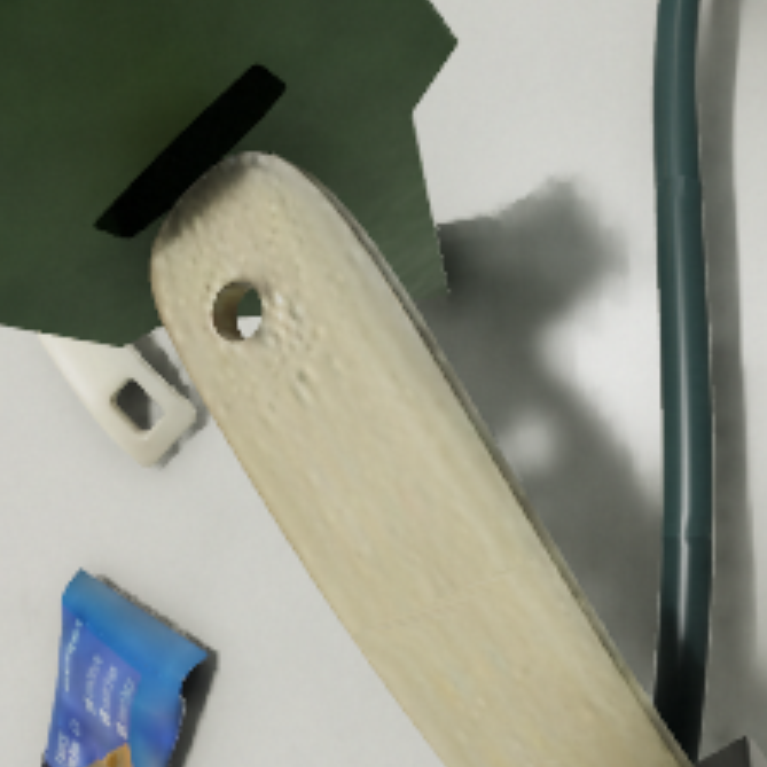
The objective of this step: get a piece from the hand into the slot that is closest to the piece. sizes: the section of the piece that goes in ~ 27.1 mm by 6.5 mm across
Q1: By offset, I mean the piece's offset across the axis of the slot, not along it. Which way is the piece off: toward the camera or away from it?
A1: Away from the camera, 4.1 mm.
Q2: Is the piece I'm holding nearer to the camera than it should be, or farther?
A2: It's farther than it should be.
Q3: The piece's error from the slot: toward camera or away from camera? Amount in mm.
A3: Away from camera, 4.1 mm.
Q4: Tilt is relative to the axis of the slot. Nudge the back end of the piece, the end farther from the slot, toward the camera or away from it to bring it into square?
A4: Toward the camera
